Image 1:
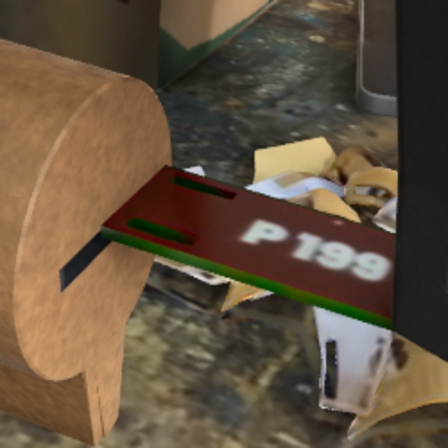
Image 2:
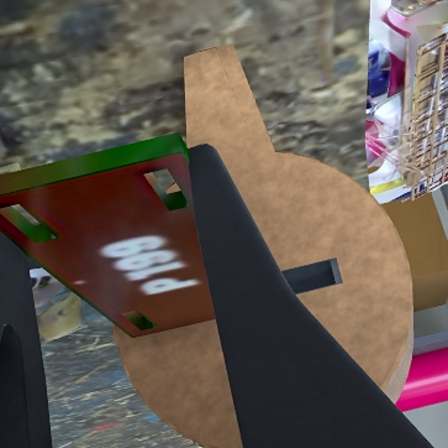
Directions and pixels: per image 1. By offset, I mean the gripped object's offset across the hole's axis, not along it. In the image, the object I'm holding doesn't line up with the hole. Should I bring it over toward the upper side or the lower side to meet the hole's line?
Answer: lower
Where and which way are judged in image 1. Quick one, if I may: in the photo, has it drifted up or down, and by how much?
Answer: Up, 9.2 mm
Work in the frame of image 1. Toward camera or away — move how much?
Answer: 8.6 mm toward the camera.
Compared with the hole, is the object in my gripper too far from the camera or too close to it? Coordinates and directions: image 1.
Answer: It's too far from the camera.
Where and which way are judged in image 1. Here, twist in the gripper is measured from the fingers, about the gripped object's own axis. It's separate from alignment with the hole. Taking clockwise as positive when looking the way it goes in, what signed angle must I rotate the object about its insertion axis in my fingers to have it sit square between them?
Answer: -2°
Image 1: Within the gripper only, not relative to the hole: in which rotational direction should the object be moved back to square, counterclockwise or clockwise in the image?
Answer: Counterclockwise
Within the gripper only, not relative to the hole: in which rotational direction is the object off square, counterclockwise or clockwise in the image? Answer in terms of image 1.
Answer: Clockwise
